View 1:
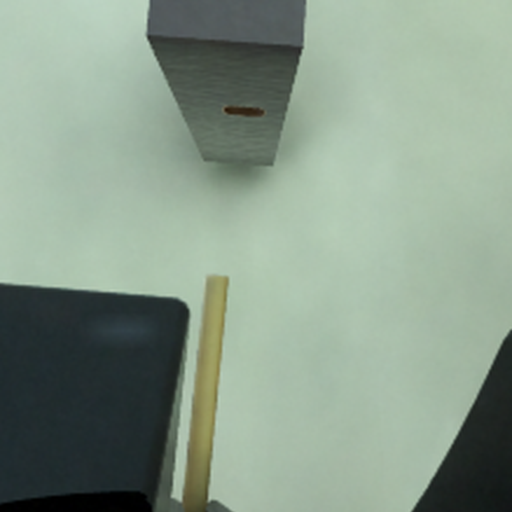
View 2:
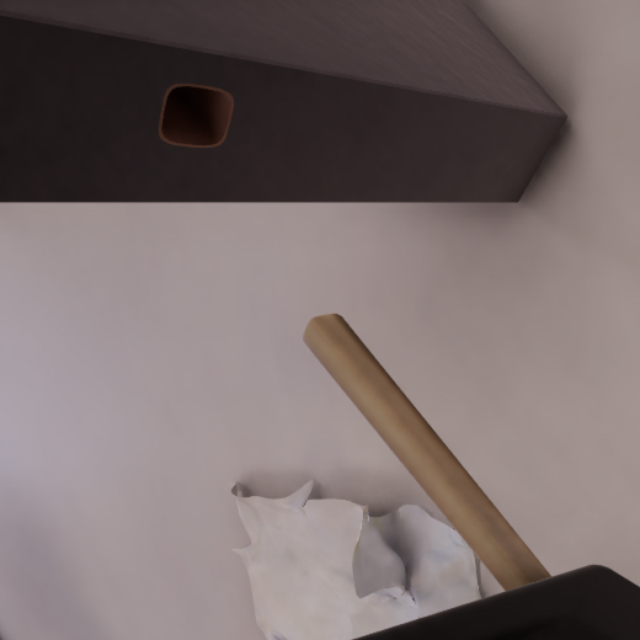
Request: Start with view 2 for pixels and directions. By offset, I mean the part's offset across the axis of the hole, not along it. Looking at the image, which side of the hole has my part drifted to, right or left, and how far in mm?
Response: Left, 4 mm
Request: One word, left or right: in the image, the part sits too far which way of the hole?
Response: left
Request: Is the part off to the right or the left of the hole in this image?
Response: The left
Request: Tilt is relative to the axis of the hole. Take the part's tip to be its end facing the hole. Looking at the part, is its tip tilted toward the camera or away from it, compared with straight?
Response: toward
